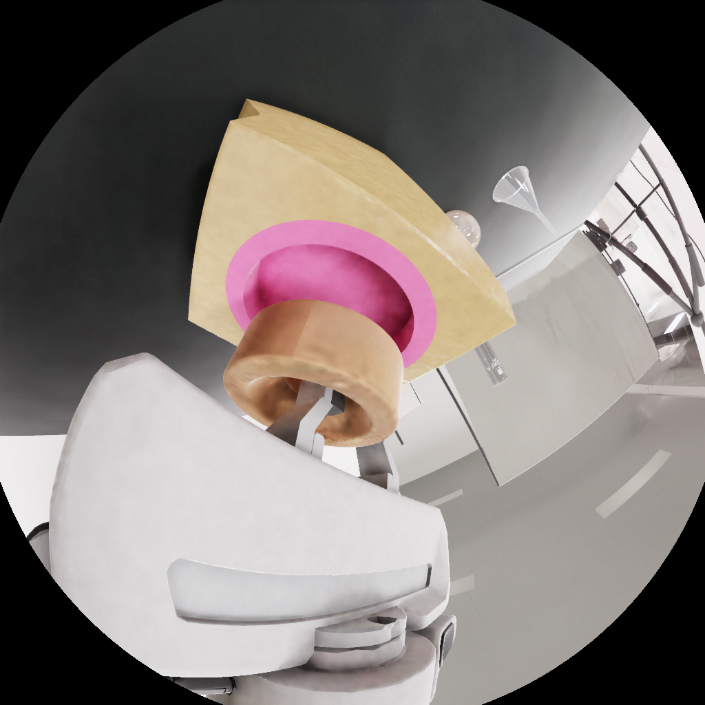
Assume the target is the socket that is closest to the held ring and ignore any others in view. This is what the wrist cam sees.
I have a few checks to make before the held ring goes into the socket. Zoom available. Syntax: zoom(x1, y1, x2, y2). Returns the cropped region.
zoom(230, 160, 530, 460)
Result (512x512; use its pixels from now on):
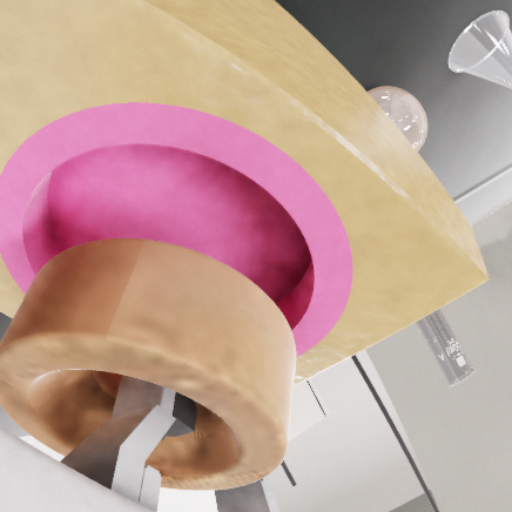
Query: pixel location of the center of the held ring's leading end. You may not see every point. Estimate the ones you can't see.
(157, 343)
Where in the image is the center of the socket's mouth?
(160, 276)
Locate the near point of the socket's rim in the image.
(198, 153)
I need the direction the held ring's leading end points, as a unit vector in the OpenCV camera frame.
[0.17, -0.76, 0.63]
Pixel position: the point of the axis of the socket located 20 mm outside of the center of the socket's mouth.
(141, 333)
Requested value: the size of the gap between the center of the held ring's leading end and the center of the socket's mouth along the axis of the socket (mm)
12.9 mm
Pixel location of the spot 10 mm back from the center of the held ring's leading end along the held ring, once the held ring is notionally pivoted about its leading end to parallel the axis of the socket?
(149, 372)
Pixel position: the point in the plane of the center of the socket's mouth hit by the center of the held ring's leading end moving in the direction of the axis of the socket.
(167, 309)
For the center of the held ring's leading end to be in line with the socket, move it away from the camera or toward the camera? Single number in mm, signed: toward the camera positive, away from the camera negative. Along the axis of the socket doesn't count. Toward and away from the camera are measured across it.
+13.8
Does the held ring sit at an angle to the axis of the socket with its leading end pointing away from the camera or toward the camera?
away
